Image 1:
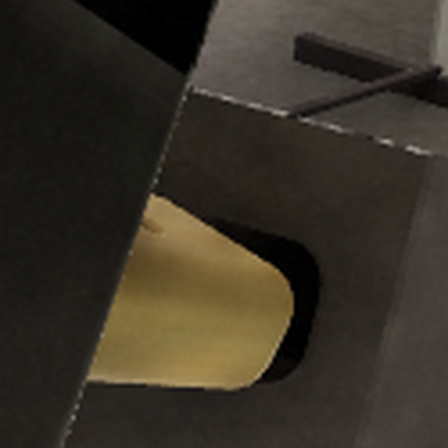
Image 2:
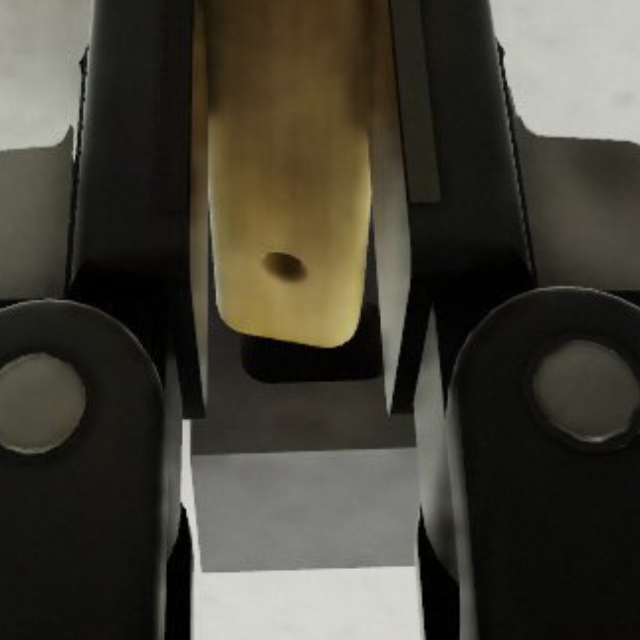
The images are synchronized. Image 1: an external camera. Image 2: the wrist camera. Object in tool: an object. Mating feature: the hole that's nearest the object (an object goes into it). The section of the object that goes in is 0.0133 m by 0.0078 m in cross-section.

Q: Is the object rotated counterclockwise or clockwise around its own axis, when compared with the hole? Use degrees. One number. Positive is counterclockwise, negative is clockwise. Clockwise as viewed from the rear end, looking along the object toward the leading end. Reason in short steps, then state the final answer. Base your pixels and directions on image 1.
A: Across its leading end, its midline runs from (182, 348) to (236, 240)
Matched to the hole, that would run from (194, 353) to (224, 234)
So it's rolled about 14° clockwise
So: -14

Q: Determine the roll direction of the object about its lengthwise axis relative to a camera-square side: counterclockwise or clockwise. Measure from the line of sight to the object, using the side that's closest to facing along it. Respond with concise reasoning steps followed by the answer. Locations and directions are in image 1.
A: Across its leading end, its midline runs from (182, 348) to (236, 240)
Square to the camera, that would run from (201, 355) to (217, 233)
So it's rolled about 22° clockwise
So: Clockwise

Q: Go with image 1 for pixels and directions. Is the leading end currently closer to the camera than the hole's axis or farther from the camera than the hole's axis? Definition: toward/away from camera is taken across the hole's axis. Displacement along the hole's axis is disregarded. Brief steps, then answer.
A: Image 1: leading end at (209, 294), hole at (210, 291)
Image 2: leading end at (290, 315), hole at (315, 340)
Let g be the gap along the axis, d the offset away from image 1's camera, and s the offset downward in image 1
s ≈ 0.2 mm
In image 1 it looks 0.1 mm out along the axis: 0.48 g + 0.88 d = 0.1
In image 2 it looks -2.4 mm across the axis (right is positive): 0.97 d - 0.24 s = -2.4
Solving: g = 4.7 mm, d = -2.4 mm
So: Closer

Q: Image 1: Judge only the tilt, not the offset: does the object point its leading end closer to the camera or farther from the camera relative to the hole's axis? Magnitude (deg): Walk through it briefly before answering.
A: If it were straight, the object would be seen about 28° from end-on
It's seen about 28° from end-on
Its rear end leans 28 - 28 = 0°
So: 0 degrees
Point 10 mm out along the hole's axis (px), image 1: (127, 280)
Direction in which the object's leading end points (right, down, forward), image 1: [0.32, -0.07, 0.94]
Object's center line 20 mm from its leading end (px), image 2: (290, 179)
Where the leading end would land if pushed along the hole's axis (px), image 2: (289, 343)
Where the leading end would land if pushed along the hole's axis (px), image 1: (245, 299)
